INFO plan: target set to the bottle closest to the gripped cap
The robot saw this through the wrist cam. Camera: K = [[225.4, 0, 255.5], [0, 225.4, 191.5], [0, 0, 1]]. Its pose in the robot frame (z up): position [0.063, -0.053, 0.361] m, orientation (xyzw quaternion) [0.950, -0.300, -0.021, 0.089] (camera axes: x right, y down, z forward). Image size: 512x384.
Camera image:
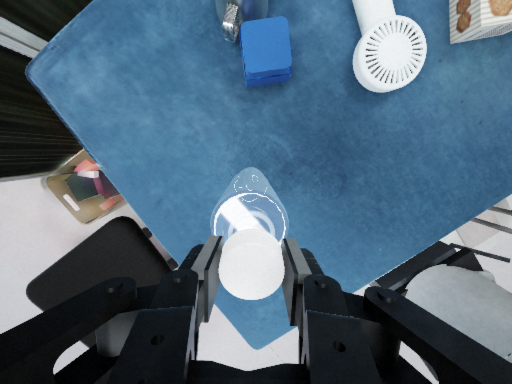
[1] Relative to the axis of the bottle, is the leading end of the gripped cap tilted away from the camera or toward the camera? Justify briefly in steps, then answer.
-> If it were straight, the gripped cap would be seen about 26° from end-on
It's seen about 32° from end-on
Its rear end leans 32 - 26 = 6° away from the camera, so its leading end points toward the camera
So: toward

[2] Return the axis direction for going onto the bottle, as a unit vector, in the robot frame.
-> [0.00, 0.00, -1.00]

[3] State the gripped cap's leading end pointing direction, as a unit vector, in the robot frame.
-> [0.06, 0.07, -1.00]

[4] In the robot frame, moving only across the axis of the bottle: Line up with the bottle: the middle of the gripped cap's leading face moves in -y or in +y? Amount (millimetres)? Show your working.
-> Move right ≈ -0.3 mm, along [0.81, -0.58, 0.00]
Move away from the camera ≈ 0.0 mm, along [-0.58, -0.81, 0.00]
y: -0.3 × -0.58 + 0.0 × -0.81 = 0.2 mm
So: 0.2 mm +y

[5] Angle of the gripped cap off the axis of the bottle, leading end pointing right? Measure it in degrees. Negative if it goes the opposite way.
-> 0

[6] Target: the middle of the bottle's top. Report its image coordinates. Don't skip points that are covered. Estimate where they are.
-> [251, 234]

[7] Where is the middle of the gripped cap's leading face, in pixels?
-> [251, 256]

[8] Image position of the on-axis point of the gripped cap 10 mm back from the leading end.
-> [251, 267]

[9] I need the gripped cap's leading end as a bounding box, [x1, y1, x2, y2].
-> [221, 228, 282, 281]

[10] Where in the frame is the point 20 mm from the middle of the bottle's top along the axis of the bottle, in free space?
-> [251, 247]

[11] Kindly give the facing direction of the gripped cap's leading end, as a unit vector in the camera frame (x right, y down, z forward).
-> [-0.01, -0.27, 0.96]

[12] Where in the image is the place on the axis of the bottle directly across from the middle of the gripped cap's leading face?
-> [251, 256]

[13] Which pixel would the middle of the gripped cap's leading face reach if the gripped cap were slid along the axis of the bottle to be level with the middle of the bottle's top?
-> [252, 234]

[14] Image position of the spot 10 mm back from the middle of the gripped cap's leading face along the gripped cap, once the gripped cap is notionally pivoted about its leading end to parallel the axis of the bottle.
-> [251, 265]

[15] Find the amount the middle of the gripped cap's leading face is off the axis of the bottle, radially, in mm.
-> 0.3
